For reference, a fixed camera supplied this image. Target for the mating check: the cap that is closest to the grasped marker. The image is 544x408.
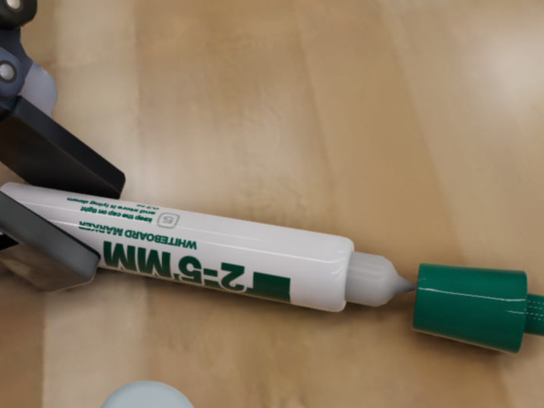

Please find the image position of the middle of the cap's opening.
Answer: (415, 295)
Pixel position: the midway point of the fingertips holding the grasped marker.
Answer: (88, 235)
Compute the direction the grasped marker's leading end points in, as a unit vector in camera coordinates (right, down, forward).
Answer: [0.94, 0.13, -0.31]
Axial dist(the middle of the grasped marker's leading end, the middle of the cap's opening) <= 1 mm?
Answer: Yes
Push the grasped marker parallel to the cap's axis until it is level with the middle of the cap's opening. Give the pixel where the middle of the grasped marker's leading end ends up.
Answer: (416, 288)
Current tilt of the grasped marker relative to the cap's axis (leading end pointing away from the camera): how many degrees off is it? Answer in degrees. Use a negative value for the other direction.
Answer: 0
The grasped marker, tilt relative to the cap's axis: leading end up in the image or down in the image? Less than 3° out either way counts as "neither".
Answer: neither
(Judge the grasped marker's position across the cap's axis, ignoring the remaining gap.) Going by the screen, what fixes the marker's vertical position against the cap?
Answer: Bring it lower
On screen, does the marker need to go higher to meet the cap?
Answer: No
